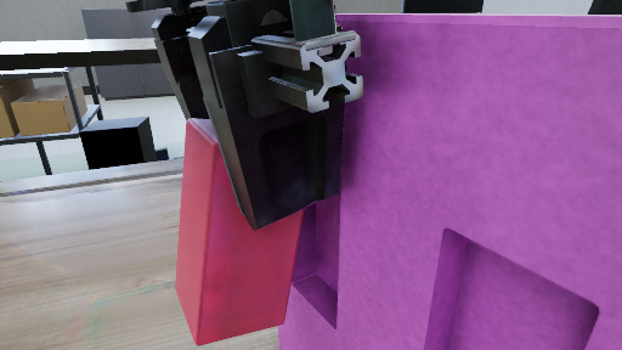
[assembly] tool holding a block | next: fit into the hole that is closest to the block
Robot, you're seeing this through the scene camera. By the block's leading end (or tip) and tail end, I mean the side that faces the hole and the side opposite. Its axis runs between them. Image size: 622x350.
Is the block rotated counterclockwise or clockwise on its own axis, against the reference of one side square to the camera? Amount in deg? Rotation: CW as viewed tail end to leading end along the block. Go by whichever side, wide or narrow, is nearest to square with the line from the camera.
Clockwise, 28°
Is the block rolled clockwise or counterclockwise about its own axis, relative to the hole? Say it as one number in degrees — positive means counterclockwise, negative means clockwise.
0
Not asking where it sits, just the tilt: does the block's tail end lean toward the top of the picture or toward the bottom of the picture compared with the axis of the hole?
Up
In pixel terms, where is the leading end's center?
(279, 222)
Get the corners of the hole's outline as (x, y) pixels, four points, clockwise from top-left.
(287, 145), (341, 173), (336, 331), (292, 285)
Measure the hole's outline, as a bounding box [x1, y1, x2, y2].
[287, 145, 341, 331]
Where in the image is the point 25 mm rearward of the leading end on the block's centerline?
(204, 228)
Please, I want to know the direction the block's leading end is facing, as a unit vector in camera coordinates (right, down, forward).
[0.85, -0.02, 0.53]
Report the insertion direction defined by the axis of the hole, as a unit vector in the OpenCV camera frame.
[0.82, -0.24, 0.52]
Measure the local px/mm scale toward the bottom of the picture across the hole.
2.9
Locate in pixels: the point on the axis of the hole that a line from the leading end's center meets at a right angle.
(285, 249)
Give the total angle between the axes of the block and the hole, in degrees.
13°
